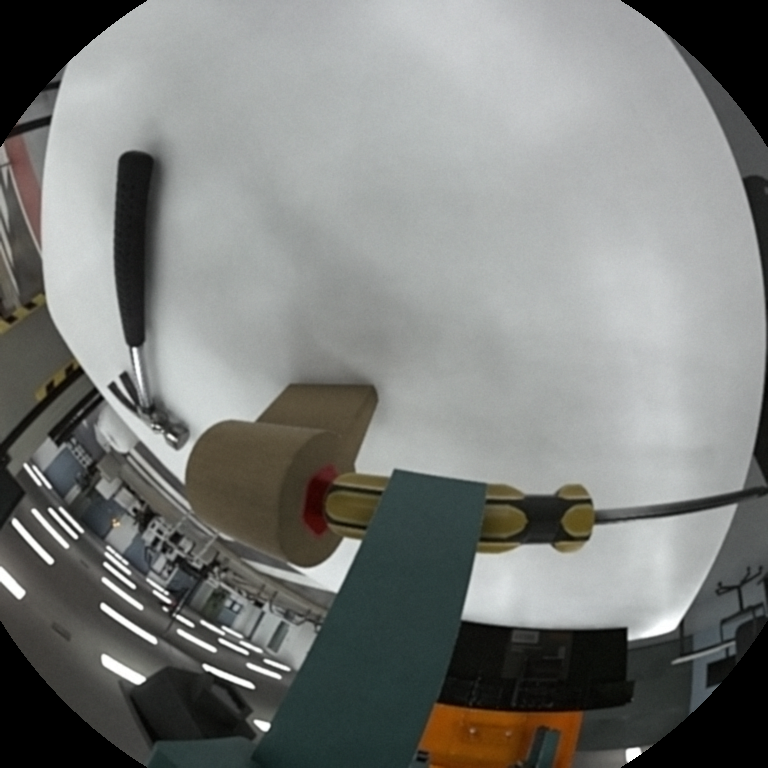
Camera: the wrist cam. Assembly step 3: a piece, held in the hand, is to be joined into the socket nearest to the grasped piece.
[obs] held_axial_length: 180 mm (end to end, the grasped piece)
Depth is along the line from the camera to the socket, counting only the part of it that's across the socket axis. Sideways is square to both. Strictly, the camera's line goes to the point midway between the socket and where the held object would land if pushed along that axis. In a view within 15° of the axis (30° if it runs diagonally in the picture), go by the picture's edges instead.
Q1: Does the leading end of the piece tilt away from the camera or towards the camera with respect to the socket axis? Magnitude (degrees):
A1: 8° towards
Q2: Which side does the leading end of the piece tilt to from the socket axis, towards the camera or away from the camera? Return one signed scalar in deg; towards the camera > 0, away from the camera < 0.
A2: 8
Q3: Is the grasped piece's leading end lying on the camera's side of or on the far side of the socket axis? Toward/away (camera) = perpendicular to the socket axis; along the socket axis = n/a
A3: Camera's side
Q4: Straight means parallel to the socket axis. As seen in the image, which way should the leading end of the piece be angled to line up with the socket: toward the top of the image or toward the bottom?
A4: top
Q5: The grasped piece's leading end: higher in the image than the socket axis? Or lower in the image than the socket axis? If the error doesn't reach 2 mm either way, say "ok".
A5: ok
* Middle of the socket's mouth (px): (324, 501)
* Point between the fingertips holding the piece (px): (438, 513)
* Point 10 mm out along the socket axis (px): (349, 506)
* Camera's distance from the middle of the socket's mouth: 11.0 cm
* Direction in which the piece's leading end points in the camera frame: [-0.97, -0.03, 0.25]
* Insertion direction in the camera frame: [-0.92, -0.01, 0.38]
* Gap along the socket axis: 6 mm
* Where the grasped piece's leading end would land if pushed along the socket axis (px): (312, 498)
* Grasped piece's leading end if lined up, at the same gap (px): (338, 504)
